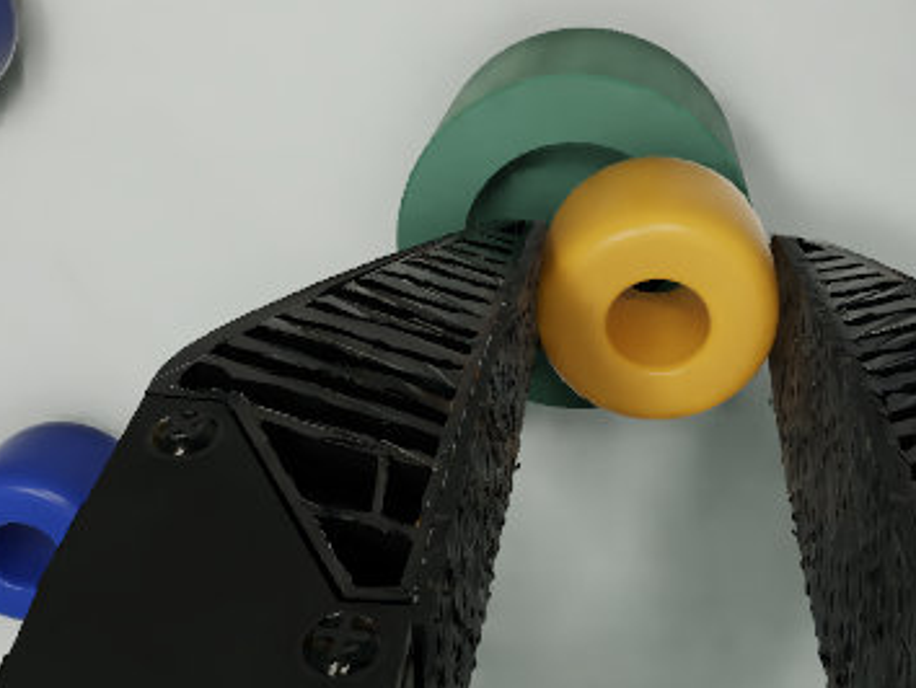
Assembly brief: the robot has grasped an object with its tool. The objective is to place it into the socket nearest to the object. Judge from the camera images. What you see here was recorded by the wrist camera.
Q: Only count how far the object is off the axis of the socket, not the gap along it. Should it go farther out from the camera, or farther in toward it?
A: Farther out from the camera, 1 mm.
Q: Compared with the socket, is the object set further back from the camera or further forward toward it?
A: Further forward
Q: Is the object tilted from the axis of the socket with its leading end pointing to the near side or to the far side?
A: Near side
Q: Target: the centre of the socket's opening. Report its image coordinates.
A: (576, 252)
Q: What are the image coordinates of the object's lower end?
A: (655, 250)
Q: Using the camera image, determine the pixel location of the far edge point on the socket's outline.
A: (573, 354)
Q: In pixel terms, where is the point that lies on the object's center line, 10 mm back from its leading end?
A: (656, 288)
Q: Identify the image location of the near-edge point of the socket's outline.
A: (580, 142)
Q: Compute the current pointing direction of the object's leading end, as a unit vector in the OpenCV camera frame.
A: [-0.01, -0.44, 0.90]
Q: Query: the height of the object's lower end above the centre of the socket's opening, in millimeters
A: 1
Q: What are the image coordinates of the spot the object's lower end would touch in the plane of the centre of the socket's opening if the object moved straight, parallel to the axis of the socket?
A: (655, 247)
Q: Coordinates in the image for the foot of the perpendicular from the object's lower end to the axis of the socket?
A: (576, 256)
